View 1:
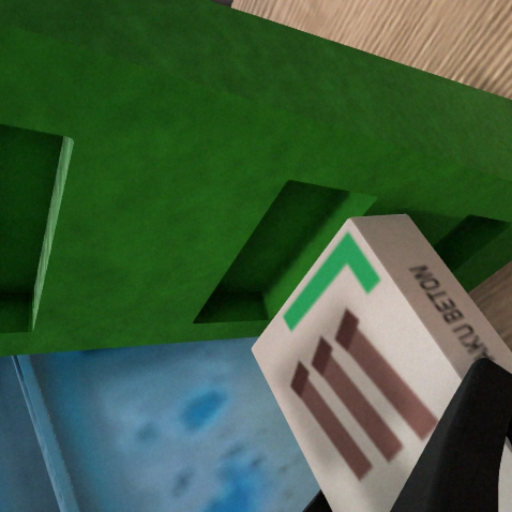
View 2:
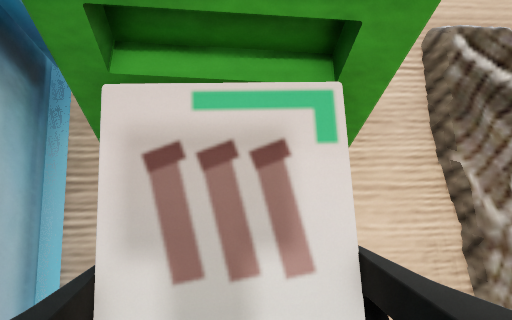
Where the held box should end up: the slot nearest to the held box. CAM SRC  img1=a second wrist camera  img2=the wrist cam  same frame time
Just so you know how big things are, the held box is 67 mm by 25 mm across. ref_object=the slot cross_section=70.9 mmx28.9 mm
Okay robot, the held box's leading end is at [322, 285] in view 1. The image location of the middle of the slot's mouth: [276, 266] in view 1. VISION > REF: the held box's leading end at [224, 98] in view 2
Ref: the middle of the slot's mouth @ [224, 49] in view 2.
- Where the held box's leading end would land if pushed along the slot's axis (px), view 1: [316, 267]
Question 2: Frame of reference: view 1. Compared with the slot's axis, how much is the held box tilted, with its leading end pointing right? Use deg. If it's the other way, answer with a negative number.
-11
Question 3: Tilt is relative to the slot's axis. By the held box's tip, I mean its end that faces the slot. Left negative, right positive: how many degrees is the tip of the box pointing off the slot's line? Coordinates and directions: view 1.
-11°
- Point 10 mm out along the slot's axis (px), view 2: [223, 78]
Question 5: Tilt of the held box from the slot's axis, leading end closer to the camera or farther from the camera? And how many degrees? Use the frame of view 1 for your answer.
4° closer
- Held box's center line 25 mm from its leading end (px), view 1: [363, 352]
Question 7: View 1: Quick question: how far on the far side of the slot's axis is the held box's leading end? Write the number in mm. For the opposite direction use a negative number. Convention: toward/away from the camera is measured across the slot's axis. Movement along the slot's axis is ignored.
8.4
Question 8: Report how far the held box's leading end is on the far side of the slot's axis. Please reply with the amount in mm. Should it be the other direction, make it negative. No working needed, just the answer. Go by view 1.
8.4
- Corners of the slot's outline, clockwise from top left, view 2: [81, 2], [363, 21], [335, 85], [108, 73]
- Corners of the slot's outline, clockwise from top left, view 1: [288, 179], [379, 196], [270, 320], [191, 323]
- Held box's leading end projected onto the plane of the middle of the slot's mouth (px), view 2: [225, 79]
